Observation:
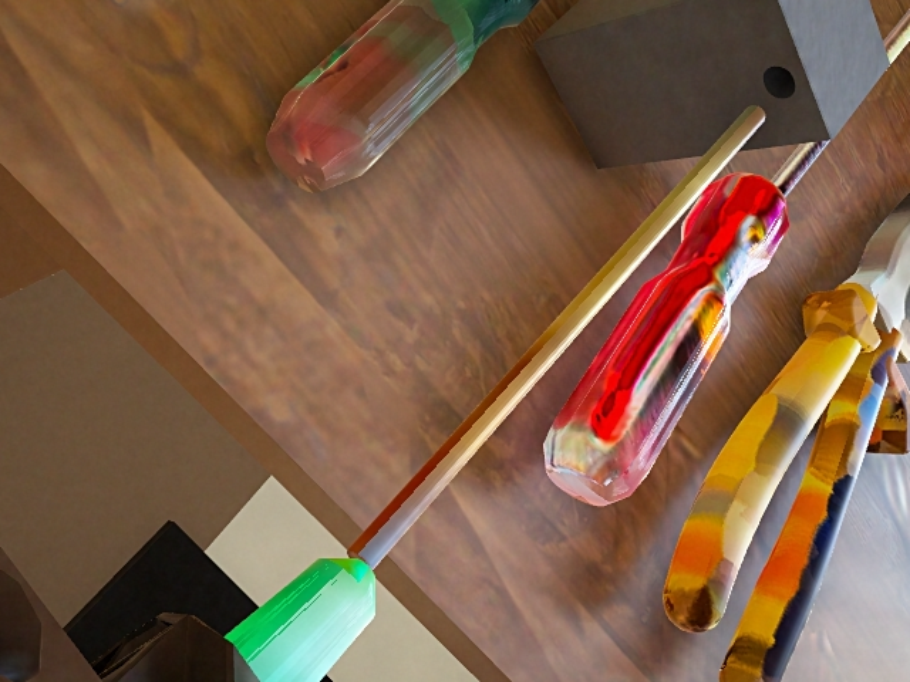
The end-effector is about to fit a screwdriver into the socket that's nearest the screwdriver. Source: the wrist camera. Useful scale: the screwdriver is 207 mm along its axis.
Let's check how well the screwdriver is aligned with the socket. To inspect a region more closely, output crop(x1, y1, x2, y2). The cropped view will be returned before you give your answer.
crop(680, 30, 830, 180)
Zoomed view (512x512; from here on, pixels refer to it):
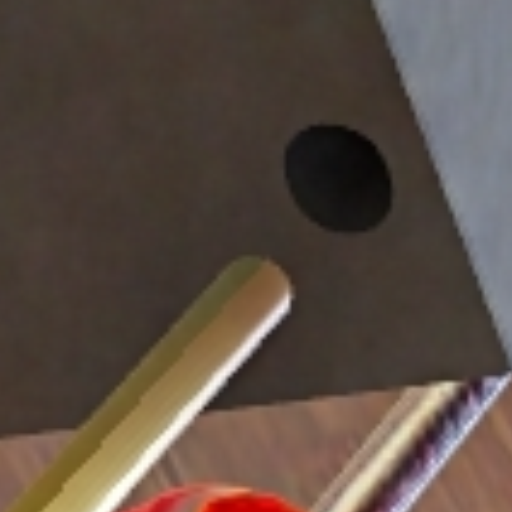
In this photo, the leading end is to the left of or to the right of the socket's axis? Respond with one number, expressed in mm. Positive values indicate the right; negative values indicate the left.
0.5
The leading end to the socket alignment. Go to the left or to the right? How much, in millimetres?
left, 0.5 mm
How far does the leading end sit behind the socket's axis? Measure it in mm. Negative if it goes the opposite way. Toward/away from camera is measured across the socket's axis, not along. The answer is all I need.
0.4
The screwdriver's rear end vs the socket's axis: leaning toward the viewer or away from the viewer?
toward
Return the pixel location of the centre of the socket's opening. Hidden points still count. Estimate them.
(338, 179)
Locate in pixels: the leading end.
(259, 287)
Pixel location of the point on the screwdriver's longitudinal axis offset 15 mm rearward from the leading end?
(146, 398)
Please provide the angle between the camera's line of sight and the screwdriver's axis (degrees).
35.4°
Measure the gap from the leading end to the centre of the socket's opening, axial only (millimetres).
11.2 mm
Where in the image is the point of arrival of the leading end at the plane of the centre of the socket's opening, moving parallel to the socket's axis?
(341, 188)
